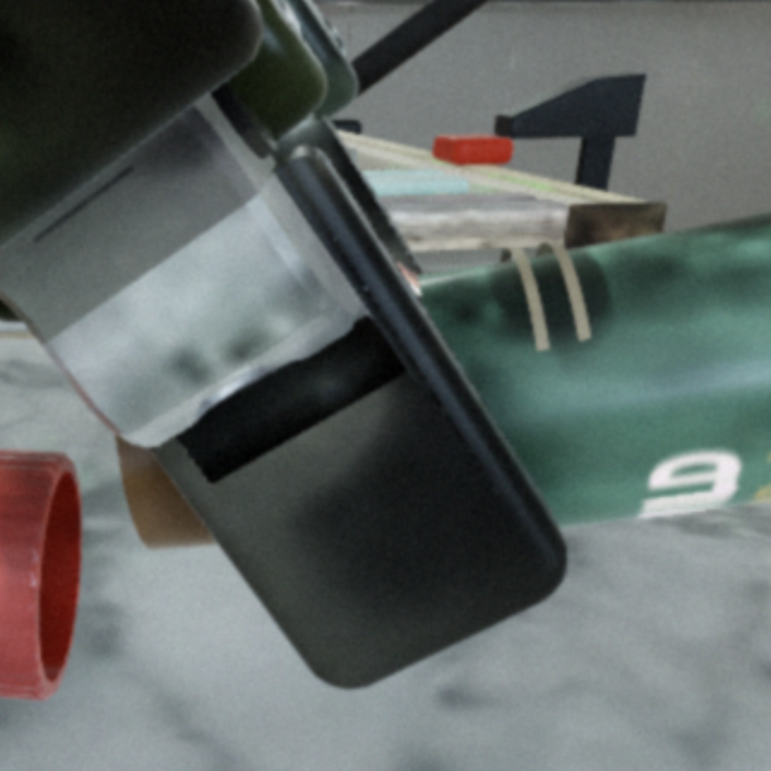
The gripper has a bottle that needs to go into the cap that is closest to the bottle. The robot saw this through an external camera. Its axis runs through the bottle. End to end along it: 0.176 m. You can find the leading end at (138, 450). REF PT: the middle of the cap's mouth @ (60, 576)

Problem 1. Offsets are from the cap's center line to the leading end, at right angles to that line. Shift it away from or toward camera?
Away
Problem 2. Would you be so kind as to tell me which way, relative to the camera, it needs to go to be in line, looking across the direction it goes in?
Away from the camera
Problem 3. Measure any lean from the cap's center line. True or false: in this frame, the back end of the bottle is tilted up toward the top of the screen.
True
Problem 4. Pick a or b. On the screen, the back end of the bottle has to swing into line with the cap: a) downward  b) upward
a
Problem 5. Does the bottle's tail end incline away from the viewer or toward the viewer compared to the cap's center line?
Toward
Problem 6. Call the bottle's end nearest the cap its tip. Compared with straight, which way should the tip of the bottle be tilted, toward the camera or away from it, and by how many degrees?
Toward the camera, 5.4°
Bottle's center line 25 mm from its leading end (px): (414, 408)
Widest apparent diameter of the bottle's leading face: 206 px
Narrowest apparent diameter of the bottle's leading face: 42 px
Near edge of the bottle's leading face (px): (114, 444)
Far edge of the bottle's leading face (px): (158, 455)
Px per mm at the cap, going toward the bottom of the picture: 10.5
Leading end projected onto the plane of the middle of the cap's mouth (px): (63, 446)
